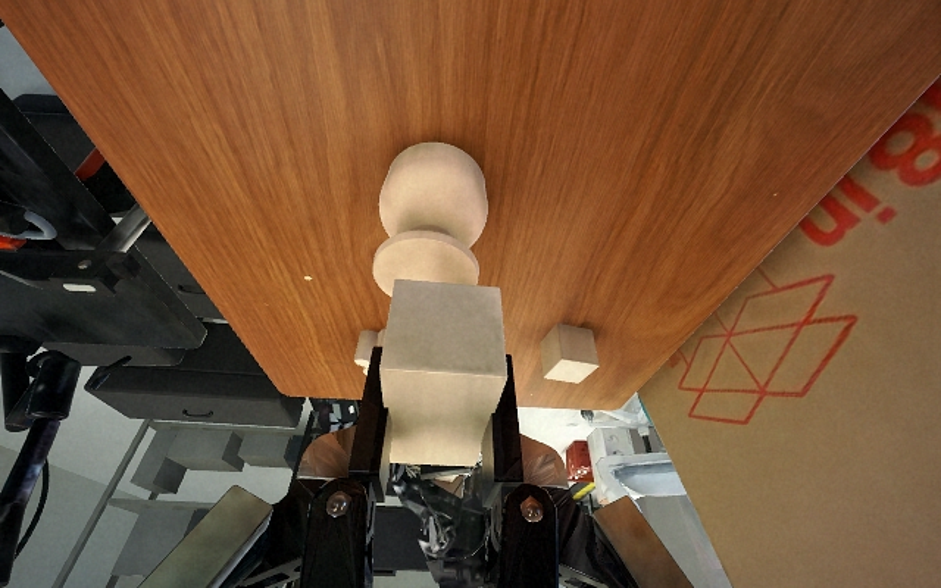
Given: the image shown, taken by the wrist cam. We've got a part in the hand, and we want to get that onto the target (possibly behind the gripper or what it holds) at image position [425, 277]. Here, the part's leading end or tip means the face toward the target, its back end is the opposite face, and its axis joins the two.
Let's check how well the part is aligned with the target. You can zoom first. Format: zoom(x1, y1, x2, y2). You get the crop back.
zoom(310, 190, 640, 520)
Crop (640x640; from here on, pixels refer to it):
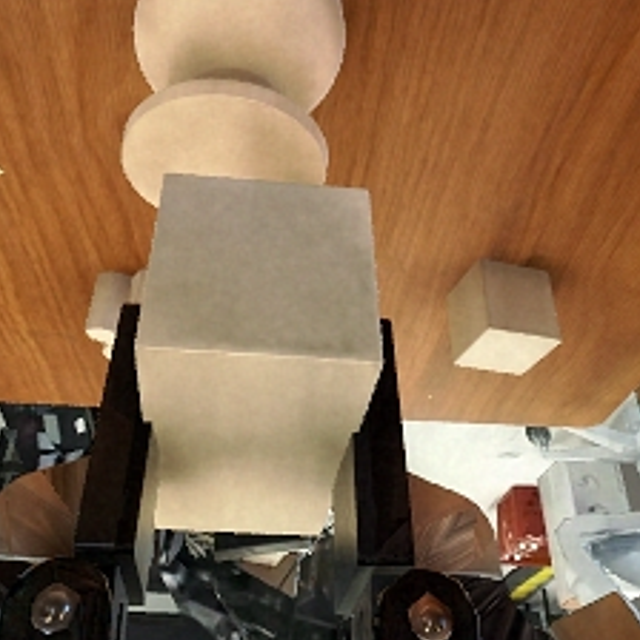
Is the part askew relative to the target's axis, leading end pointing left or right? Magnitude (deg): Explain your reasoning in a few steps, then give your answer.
Leading end at [255, 300]
20 mm back along its center line: [248, 407]
If it were straight, that would be at [246, 411]
The difference has a component of 1.0 px right
At about 6.5 px/mm, that's 1.0 / 6.5 = 0.2 mm
Its back end leans asin(0.2 / 20) = 1° that way, so its leading end points left
Final answer: left, 1 deg
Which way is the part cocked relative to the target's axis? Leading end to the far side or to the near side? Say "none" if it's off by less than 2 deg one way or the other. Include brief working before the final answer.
If it were straight, the part would be seen about 59° from end-on
It's seen about 55° from end-on
Its back end leans 59 - 55 = 4° to the near side, so its leading end points to the far side
Final answer: far side
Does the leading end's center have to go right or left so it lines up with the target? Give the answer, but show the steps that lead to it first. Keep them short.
Leading end at [255, 300], target at [224, 170]
Gap along the axis ≈ 30.3 mm
Pushed straight on, it lands at [265, 167]
Its miss has a component of 40.5 px right
Scale that way ≈ 5.09 px/mm
Offset = 40.5 / 5.09 = 8.0 mm
Final answer: left
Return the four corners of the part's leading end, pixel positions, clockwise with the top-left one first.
[164, 170], [369, 187], [318, 389], [173, 381]
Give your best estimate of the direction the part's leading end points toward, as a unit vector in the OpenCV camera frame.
[0.00, -0.74, 0.67]
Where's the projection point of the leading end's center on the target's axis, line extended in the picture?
[208, 302]
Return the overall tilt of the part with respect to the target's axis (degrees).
4 deg
